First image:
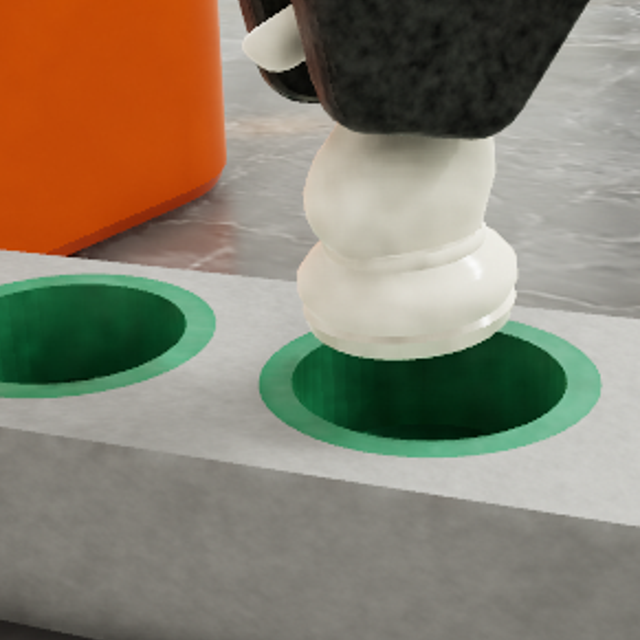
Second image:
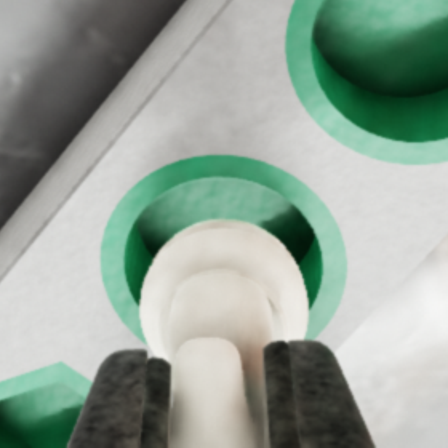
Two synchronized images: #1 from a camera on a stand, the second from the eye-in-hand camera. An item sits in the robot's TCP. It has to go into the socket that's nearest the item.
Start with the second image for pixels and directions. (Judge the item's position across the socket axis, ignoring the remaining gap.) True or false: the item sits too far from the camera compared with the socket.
False

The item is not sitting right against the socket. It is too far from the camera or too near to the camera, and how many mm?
Too near to the camera, by 2 mm.

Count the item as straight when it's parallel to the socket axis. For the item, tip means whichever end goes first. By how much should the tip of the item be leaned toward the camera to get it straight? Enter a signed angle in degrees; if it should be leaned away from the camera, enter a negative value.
4°

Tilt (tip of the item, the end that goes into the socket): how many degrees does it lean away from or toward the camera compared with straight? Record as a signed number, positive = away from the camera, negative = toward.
4°

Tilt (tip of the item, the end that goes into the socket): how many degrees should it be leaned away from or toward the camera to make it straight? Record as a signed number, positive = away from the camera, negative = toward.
-4°
